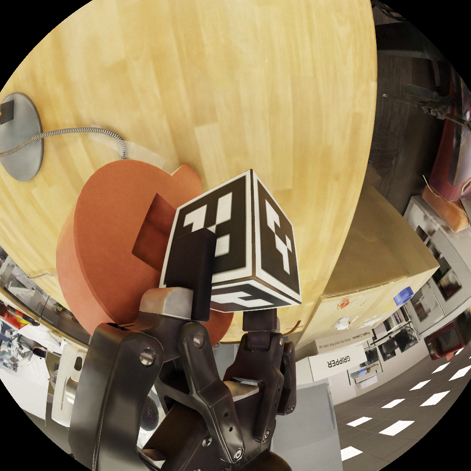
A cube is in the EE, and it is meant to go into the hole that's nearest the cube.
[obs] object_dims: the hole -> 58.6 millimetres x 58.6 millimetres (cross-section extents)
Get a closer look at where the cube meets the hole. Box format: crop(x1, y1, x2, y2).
crop(80, 180, 300, 400)
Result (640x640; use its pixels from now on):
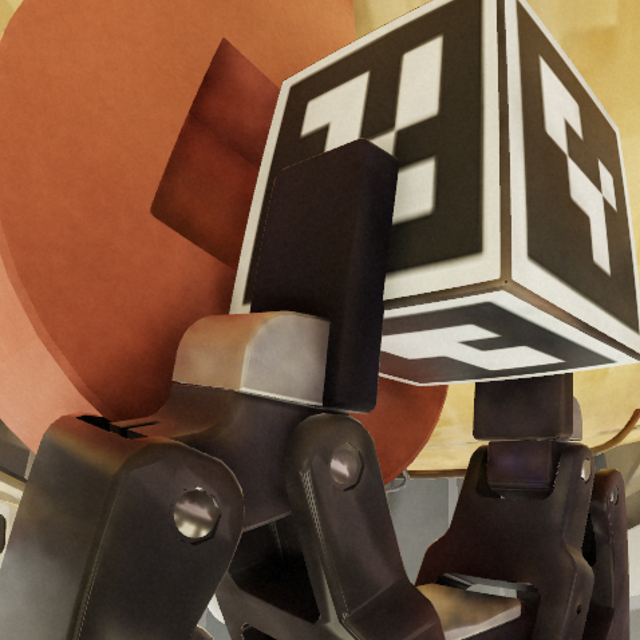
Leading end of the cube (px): [349, 242]
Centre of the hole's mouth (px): [285, 185]
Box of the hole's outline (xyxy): [148, 36, 368, 346]
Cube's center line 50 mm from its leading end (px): [552, 186]
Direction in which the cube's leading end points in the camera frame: [-0.82, 0.28, 0.50]
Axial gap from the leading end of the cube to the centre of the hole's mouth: 7.9 mm
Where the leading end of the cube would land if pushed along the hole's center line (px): [324, 255]
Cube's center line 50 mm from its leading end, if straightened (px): [547, 141]
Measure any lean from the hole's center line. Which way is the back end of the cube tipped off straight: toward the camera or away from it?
The back end is tipped toward the camera.
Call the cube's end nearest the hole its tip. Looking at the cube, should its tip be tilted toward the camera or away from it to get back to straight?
toward
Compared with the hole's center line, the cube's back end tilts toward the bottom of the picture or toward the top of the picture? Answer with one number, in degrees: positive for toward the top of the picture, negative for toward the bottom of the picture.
-8
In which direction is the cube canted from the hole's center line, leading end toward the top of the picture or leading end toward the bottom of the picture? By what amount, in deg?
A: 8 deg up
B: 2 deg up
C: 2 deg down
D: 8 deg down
A
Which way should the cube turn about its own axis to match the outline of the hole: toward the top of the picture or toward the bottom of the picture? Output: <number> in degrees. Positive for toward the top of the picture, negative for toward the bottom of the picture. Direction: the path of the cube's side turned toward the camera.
8
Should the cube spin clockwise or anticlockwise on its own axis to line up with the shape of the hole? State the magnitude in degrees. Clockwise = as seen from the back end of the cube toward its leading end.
Clockwise, 8 deg
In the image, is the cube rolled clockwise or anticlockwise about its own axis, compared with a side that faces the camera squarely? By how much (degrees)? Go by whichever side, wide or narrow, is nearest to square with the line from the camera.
Clockwise, 32 deg
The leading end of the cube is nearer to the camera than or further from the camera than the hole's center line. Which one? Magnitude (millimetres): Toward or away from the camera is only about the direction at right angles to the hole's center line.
Further, 0.2 mm
